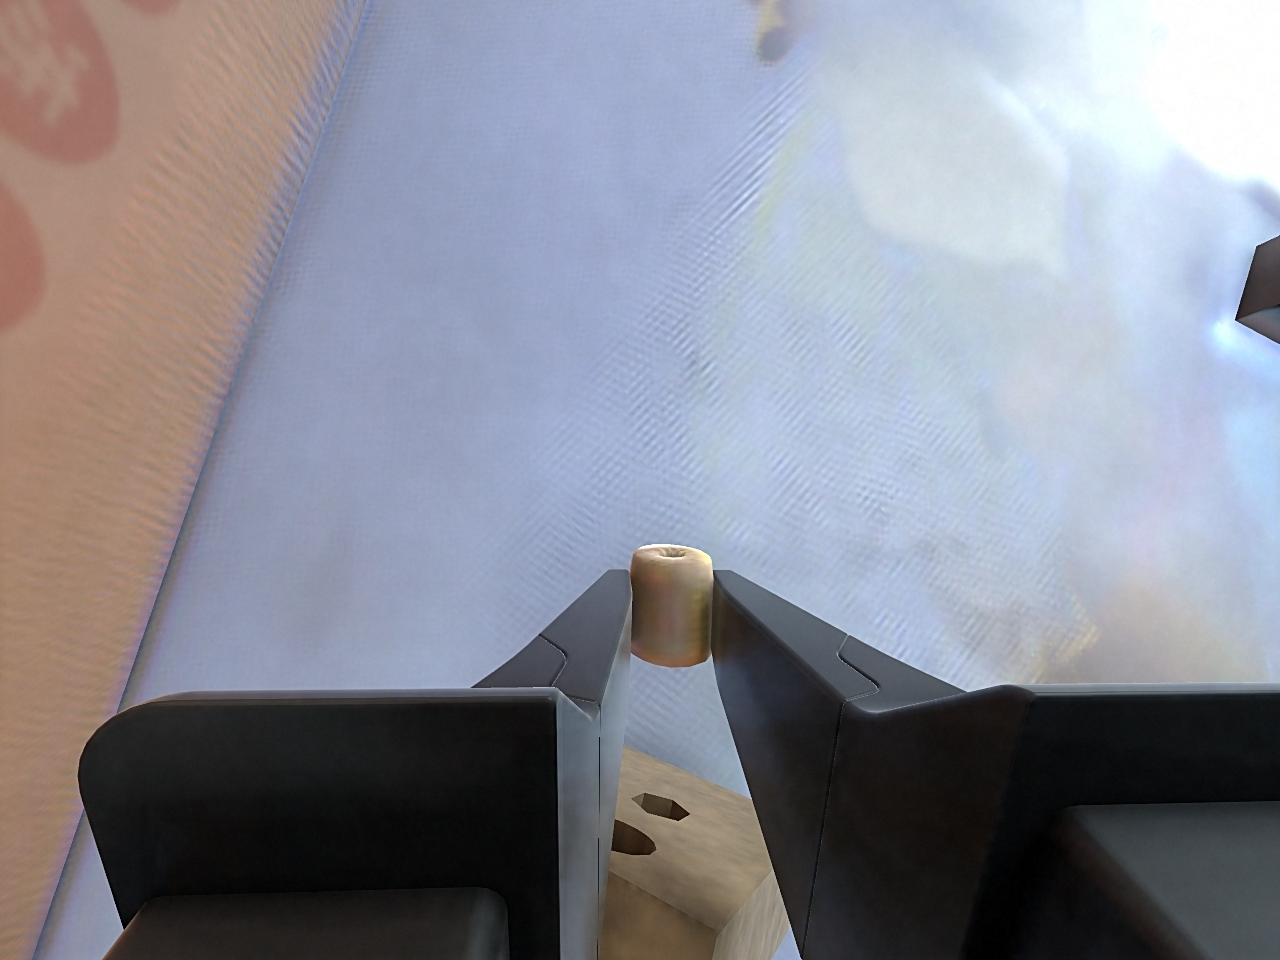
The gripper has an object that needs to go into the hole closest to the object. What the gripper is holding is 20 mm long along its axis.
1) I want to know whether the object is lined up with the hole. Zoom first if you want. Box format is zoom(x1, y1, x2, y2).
zoom(390, 470, 870, 950)
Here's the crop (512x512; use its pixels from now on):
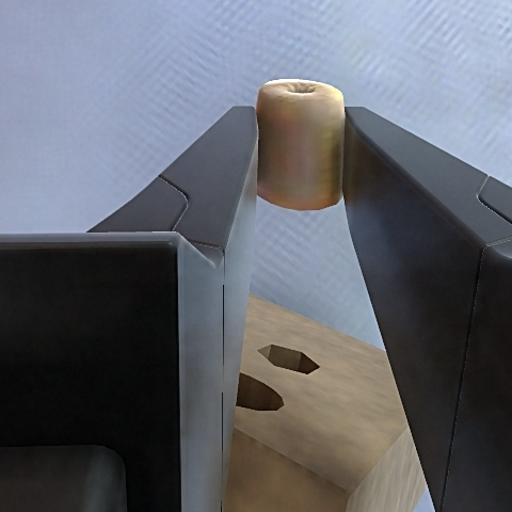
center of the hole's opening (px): (234, 386)
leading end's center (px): (296, 192)
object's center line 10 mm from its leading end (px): (298, 140)
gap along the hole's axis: 33 mm
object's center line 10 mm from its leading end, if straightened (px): (309, 136)
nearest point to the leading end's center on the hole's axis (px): (282, 188)
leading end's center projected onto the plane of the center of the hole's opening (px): (248, 389)
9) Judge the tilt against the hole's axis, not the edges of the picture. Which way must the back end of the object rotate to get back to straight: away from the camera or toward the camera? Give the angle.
Away from the camera, 26°
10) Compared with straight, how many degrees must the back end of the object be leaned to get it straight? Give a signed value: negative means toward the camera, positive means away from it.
+26°
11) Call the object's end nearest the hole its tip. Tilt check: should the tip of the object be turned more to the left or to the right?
left
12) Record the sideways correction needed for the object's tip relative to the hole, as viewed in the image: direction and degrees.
Left, 10°
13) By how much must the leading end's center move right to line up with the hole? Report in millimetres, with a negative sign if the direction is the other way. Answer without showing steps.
-2
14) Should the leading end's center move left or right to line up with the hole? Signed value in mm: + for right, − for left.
-2
